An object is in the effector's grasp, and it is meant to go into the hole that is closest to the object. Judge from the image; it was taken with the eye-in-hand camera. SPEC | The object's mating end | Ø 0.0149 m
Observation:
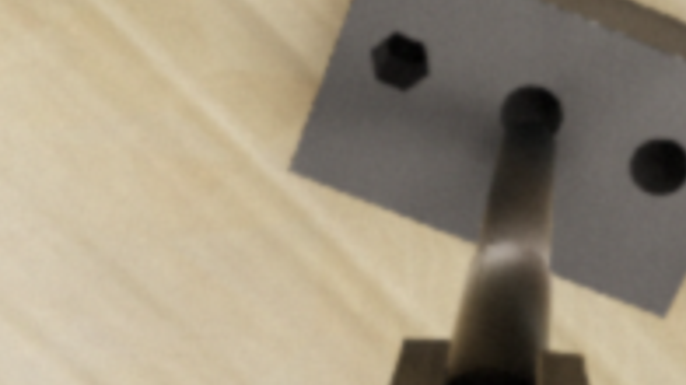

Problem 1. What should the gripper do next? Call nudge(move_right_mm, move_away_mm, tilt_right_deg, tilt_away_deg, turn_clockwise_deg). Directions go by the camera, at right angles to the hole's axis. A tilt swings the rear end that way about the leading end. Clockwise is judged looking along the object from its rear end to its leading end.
nudge(0.0, -7.1, 0, 4, 0)
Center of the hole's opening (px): (531, 115)
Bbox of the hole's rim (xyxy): [499, 85, 563, 144]
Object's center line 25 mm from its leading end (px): (522, 181)
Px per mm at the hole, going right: 3.8
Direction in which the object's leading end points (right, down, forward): [0.04, -0.25, 0.97]
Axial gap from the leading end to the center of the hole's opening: 5 mm
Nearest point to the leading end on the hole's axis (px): (530, 122)
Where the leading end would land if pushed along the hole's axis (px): (528, 140)
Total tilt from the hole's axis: 4°
